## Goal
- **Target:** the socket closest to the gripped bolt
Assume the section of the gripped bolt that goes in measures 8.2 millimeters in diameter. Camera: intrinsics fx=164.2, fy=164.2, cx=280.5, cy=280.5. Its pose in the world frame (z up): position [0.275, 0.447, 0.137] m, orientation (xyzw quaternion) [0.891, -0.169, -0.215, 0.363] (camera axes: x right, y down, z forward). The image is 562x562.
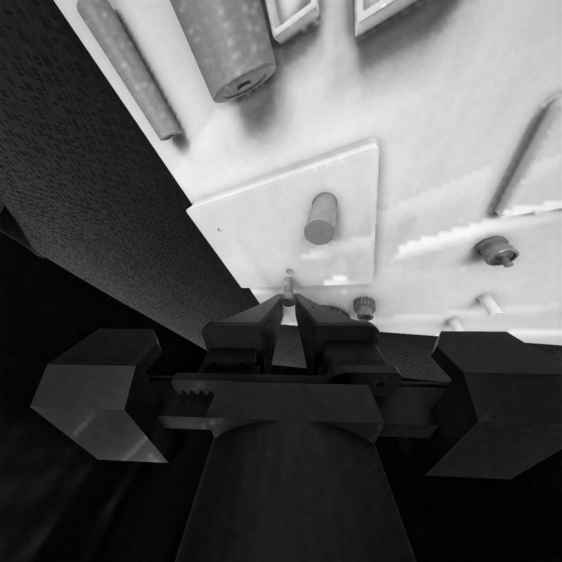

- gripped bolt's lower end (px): (288, 279)
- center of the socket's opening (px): (290, 272)
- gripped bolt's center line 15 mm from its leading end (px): (288, 291)
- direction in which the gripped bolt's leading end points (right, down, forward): [0.02, -0.73, 0.69]
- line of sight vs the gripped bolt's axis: 46°
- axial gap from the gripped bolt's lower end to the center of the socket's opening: 9 mm
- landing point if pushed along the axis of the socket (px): (290, 273)
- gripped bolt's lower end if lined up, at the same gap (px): (288, 278)
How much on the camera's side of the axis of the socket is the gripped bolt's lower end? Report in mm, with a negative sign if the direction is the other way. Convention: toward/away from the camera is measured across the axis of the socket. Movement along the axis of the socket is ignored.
-2
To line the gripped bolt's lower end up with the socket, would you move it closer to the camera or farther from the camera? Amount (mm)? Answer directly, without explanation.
2 mm closer
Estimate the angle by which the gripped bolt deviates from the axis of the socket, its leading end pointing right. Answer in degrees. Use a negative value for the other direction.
-14
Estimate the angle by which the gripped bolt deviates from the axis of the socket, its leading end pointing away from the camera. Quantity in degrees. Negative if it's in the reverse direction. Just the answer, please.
+4
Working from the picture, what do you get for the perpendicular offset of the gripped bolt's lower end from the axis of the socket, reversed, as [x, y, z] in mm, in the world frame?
[0.8, 1.9, 0.0]
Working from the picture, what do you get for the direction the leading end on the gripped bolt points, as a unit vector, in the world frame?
[-0.23, 0.09, -0.97]
